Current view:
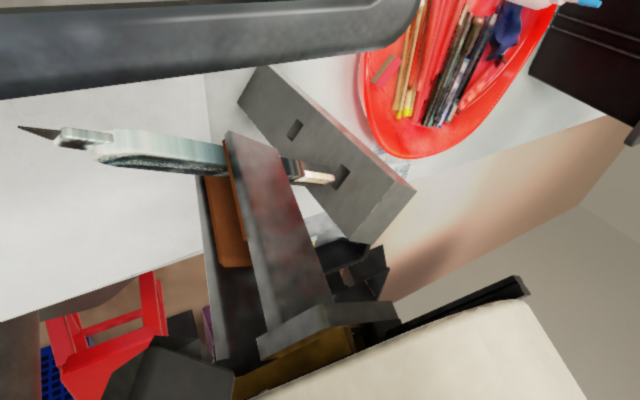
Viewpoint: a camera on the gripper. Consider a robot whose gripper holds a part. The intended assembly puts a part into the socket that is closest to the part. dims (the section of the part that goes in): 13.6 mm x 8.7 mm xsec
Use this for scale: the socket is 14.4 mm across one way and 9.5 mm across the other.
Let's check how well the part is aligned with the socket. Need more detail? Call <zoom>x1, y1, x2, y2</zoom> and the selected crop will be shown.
<zoom>280, 130, 400, 250</zoom>
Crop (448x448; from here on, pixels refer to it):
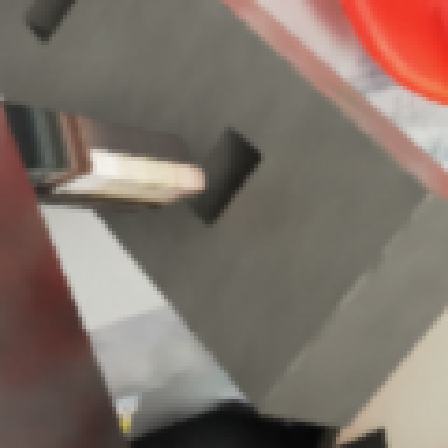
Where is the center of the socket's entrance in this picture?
(220, 176)
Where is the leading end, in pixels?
(169, 178)
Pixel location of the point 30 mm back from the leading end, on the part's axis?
(49, 161)
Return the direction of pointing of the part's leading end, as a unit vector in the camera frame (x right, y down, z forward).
[0.59, 0.03, 0.81]
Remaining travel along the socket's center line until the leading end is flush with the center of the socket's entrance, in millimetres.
2 mm
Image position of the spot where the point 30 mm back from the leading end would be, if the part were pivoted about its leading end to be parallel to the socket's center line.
(36, 130)
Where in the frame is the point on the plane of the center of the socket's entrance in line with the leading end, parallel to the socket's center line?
(178, 181)
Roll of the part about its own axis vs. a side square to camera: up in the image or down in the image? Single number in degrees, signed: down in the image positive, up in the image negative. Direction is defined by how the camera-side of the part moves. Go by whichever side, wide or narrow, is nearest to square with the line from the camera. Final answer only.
-26
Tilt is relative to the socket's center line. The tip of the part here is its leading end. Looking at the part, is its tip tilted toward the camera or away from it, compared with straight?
away
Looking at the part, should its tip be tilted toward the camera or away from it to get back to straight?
toward
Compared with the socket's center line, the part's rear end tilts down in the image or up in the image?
Down
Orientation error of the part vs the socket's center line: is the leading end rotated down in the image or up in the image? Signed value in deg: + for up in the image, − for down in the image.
6
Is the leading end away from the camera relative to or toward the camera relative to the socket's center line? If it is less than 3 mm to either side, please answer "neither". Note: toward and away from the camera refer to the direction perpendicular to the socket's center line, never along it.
Away
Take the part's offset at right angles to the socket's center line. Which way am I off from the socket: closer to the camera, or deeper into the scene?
Deeper into the scene.
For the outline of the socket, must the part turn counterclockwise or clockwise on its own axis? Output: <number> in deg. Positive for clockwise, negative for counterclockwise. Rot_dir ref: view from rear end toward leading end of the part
-33
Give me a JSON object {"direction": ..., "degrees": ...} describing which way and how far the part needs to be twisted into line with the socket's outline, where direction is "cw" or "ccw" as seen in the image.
{"direction": "ccw", "degrees": 33}
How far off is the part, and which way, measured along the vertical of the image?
3 mm toward the bottom
